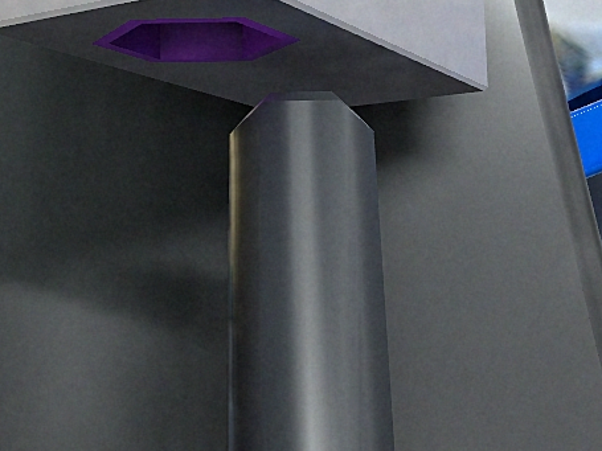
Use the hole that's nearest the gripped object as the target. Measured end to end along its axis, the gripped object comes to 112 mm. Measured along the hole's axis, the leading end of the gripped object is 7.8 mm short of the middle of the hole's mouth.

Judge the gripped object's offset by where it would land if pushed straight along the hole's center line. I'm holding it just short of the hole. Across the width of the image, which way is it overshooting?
To the right.

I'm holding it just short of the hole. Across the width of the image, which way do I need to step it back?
To the left.

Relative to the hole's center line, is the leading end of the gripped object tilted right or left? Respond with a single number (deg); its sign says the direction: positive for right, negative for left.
0

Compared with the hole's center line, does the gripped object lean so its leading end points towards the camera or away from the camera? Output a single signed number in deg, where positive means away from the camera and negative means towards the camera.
21

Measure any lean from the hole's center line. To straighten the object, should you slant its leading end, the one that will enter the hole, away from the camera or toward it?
toward

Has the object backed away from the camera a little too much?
Yes

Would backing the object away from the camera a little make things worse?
Yes
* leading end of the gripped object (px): (301, 118)
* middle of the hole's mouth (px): (195, 41)
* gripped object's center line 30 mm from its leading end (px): (307, 364)
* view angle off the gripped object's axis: 59 deg
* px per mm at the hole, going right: 8.7
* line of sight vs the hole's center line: 76 deg
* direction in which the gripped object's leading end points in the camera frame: [0.01, -0.85, 0.53]
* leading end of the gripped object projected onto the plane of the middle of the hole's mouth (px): (300, 54)
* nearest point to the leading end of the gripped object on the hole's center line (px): (195, 108)
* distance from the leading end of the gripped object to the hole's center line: 14.0 mm
